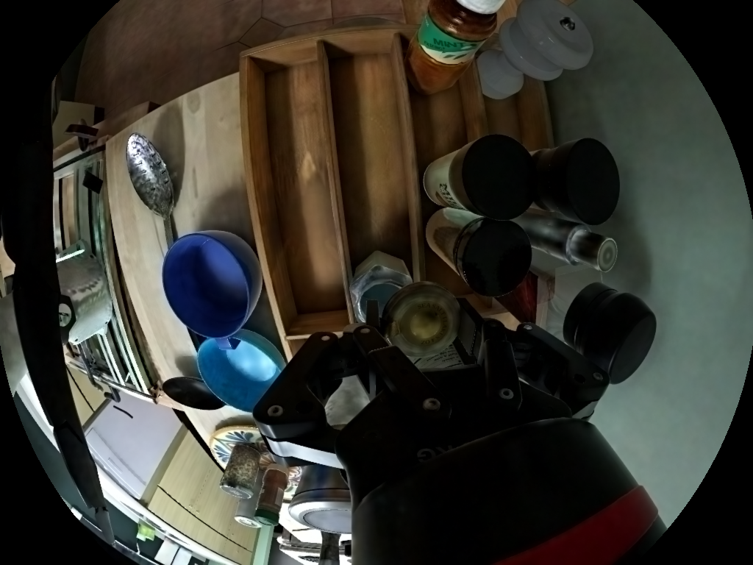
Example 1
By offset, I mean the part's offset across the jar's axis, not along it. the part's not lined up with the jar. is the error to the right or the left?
to the right
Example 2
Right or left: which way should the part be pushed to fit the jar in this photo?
It should be pushed to the left.
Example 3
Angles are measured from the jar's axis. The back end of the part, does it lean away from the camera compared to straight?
No
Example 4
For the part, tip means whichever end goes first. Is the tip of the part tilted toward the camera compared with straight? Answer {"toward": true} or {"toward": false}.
{"toward": false}
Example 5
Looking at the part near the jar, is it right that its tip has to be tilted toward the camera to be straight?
Yes
